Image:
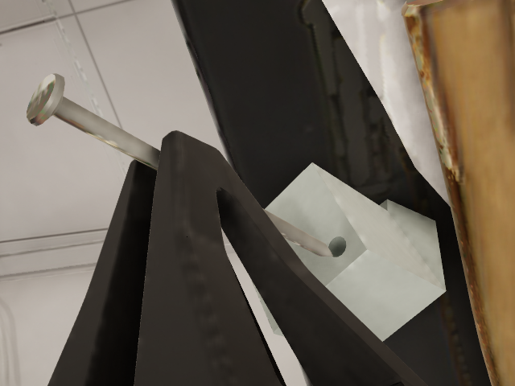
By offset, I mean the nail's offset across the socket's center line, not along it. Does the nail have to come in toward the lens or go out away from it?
out

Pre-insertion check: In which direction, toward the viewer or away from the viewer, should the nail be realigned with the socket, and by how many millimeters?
Away from the viewer, 2.7 mm

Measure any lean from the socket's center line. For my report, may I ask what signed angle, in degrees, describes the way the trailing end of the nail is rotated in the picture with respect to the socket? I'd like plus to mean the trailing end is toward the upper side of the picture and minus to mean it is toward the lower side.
+1.9°

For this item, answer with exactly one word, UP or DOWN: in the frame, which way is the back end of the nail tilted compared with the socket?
UP

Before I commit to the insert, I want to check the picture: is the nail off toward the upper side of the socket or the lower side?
It's off toward the lower side in the picture.

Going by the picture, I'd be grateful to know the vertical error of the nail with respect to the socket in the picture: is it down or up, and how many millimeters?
Down, 2.8 mm

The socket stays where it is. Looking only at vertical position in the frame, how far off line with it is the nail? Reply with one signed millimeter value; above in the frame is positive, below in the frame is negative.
-2.8 mm
